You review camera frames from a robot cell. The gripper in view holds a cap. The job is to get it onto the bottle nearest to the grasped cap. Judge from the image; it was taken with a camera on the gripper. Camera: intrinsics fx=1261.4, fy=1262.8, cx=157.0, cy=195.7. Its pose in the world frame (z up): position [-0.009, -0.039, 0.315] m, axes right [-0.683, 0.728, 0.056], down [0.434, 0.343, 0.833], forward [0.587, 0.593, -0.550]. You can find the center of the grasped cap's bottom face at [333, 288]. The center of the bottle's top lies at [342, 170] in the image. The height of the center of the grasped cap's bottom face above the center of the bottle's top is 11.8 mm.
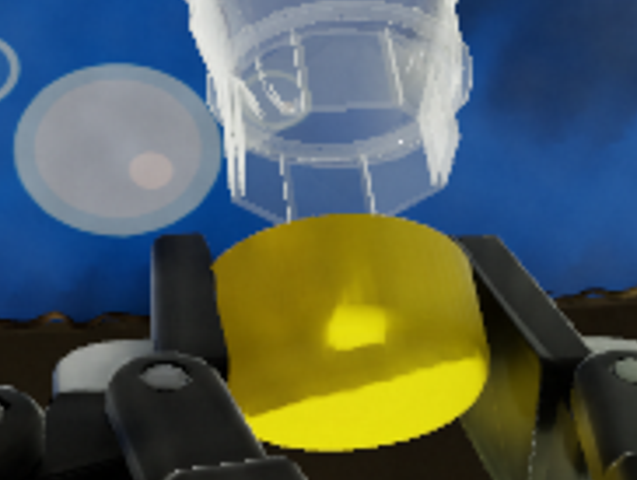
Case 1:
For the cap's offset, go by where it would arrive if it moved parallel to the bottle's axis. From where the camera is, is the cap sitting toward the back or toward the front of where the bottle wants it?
back
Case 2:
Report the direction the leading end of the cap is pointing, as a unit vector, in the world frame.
[0.03, 0.05, -1.00]
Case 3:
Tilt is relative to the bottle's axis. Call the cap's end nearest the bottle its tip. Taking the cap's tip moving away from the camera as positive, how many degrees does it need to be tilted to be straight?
-3°
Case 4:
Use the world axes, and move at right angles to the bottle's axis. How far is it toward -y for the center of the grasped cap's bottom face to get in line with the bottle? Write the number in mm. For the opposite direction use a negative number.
5.6
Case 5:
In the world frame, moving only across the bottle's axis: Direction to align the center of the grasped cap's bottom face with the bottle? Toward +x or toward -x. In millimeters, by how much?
-x, 8.2 mm
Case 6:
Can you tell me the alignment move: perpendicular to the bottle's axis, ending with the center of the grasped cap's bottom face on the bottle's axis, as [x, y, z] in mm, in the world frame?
[-8.2, -5.6, 0.0]
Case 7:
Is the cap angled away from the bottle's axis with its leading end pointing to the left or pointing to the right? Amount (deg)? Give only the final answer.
0°
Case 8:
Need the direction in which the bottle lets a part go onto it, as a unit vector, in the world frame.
[0.00, 0.00, -1.00]
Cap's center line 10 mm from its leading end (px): [344, 355]
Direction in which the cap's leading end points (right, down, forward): [-0.04, -0.80, 0.60]
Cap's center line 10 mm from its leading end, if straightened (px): [344, 357]
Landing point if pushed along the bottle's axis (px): [322, 212]
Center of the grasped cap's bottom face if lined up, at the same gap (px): [355, 248]
